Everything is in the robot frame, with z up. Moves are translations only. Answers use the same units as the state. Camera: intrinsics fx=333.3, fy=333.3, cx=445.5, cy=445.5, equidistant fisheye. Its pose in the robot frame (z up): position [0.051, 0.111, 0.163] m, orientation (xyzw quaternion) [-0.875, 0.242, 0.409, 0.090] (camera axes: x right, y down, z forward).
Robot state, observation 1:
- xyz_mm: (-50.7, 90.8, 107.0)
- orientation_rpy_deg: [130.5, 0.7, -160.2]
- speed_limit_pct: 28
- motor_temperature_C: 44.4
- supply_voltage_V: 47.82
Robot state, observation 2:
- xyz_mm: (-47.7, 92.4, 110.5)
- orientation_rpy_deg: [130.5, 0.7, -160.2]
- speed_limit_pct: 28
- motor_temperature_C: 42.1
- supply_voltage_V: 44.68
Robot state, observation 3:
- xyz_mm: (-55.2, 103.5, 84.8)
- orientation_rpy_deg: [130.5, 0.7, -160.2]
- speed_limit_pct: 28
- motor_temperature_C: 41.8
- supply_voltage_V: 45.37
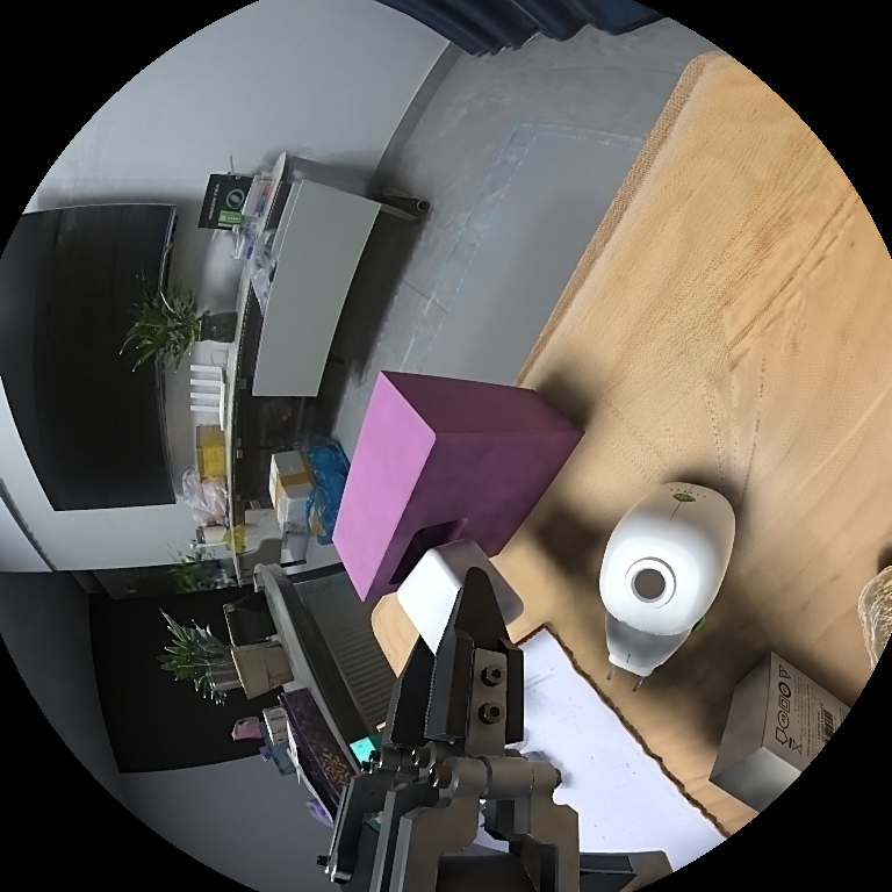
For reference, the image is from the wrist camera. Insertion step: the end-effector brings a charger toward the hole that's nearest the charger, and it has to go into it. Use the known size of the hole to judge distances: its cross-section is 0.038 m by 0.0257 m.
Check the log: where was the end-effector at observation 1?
(-50.7, 90.8, 107.0)
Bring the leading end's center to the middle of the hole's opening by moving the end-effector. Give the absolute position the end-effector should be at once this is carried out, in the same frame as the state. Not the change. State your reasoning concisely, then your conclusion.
Now at (-55.2, 103.5, 84.8)
Move by (0.8, 4.1, -0.1)
x: -55.2 + 0.8 = -54.4
y: 103.5 + 4.1 = 107.6
z: 84.8 - 0.1 = 84.7
Answer: (-54.4, 107.6, 84.7)
